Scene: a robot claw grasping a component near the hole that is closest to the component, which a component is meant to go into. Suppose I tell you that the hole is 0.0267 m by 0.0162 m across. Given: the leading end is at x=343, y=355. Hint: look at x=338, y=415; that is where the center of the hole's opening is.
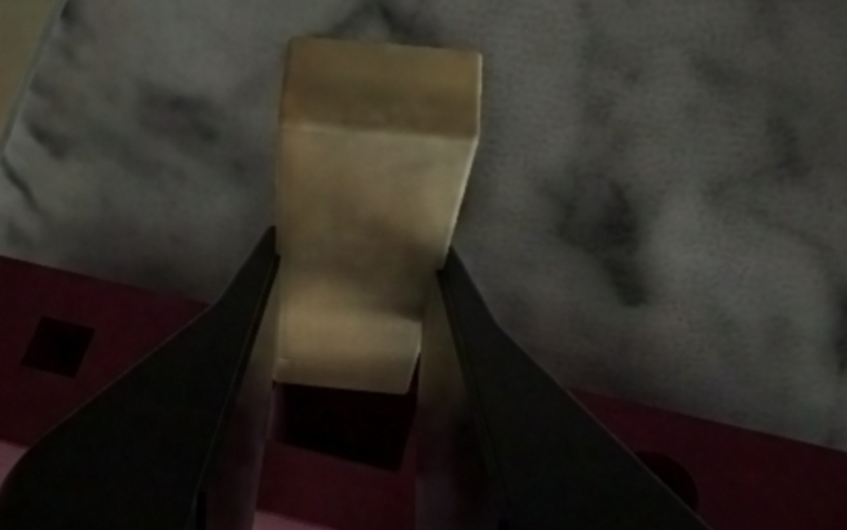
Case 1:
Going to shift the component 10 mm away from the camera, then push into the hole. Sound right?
Not yet. That move goes the wrong way. Swing the component's back end 3 deg left and 3 deg away from the camera, pivoting on its leading end. Roll it 10 deg clockwise, as seen from its back end. Shift the component 10 mm toward the camera. Then guide it straight in.
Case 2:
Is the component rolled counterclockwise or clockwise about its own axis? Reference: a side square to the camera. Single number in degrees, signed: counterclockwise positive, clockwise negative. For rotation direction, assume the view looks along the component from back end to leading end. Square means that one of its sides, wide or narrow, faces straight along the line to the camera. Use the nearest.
3
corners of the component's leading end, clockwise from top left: x=281, y=315, x=411, y=328, x=407, y=397, x=273, y=383
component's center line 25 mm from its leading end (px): x=352, y=288
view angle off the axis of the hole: 27 deg
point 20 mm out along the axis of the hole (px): x=339, y=362
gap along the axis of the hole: 5 mm
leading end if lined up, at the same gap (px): x=339, y=403
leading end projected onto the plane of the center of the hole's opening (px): x=342, y=368
